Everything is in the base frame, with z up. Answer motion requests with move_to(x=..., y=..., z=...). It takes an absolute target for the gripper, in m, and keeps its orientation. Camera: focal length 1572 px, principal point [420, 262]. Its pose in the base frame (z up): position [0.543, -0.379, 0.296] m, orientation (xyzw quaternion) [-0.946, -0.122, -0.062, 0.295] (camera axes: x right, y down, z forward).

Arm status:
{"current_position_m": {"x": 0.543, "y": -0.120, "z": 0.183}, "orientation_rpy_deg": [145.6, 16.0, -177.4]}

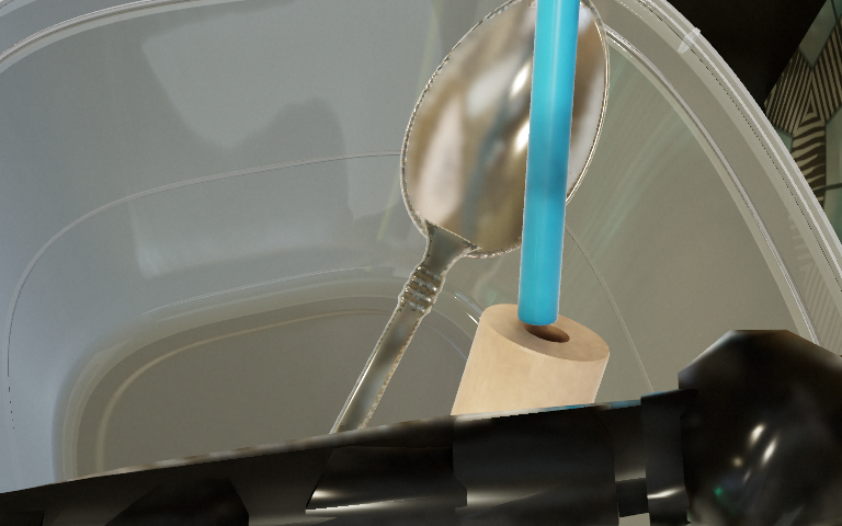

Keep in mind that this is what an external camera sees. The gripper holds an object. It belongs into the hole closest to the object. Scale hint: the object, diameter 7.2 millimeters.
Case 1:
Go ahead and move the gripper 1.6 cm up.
move_to(x=0.543, y=-0.120, z=0.199)
